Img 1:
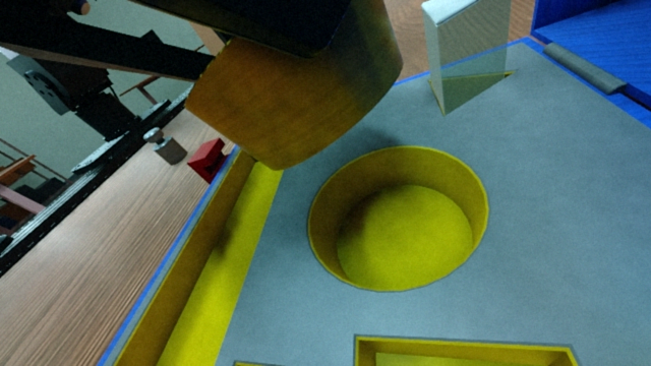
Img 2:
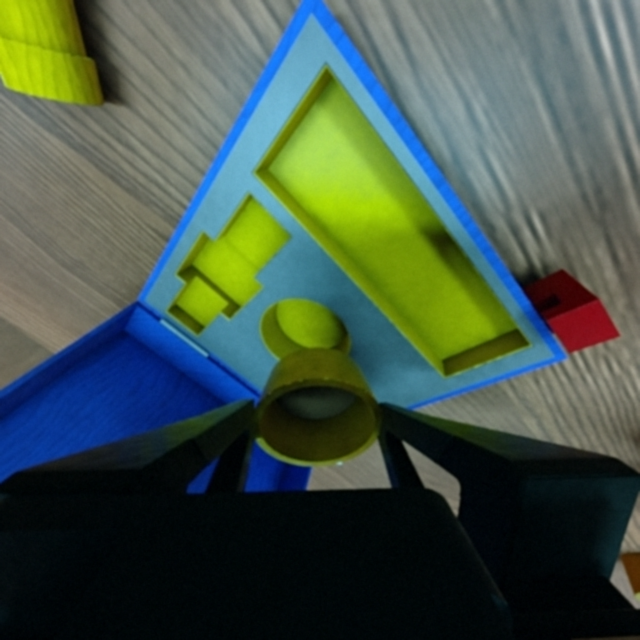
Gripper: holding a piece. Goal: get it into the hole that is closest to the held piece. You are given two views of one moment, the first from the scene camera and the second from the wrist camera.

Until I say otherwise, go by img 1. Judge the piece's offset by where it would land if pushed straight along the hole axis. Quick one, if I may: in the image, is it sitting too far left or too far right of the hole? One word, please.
left
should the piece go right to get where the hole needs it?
yes
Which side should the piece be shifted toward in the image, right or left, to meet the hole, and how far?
Right, 5.1 mm
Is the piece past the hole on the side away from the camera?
Yes
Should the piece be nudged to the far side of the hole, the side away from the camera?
No
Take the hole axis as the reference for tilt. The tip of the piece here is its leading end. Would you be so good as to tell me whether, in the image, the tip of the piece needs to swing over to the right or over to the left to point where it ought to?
It needs to swing 13° over to the left.
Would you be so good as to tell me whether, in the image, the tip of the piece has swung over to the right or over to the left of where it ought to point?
It has swung 13° over to the right.
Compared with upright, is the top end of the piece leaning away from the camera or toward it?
away
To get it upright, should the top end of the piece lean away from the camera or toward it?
toward
